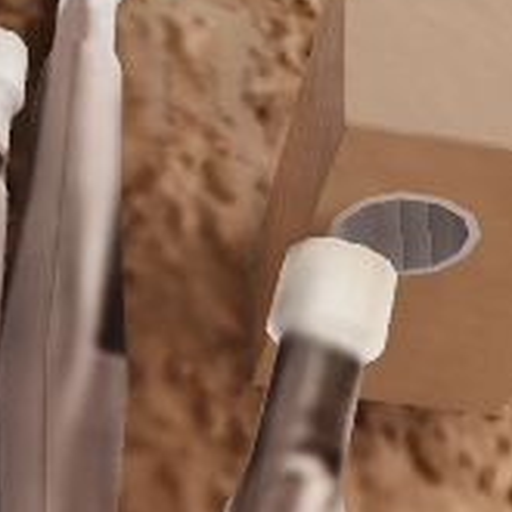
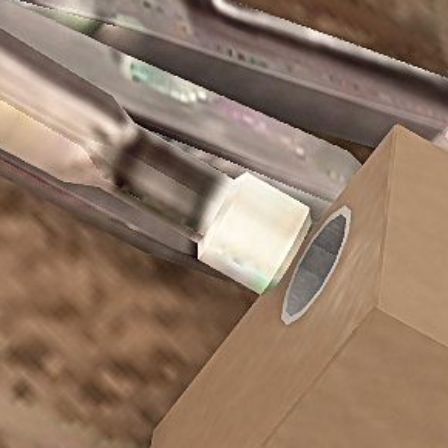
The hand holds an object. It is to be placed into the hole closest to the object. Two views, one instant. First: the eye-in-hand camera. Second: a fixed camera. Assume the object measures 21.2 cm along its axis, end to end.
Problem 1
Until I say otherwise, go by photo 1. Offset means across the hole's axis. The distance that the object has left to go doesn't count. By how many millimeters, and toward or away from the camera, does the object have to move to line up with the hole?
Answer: 4.2 mm toward the camera.
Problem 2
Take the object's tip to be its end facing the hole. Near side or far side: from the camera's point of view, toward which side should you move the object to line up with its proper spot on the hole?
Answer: Near side
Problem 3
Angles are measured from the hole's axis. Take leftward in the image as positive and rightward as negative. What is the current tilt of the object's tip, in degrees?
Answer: -11°
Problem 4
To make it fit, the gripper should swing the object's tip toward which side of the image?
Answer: Left
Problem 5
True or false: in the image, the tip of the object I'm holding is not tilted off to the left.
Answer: True
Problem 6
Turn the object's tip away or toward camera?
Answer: away
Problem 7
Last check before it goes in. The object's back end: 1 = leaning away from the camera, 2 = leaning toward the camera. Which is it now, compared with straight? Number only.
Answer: 1
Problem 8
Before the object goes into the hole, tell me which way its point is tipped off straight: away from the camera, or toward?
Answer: Toward
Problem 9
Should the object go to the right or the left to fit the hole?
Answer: It should go to the right.
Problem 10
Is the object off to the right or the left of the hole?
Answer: It's off to the left.
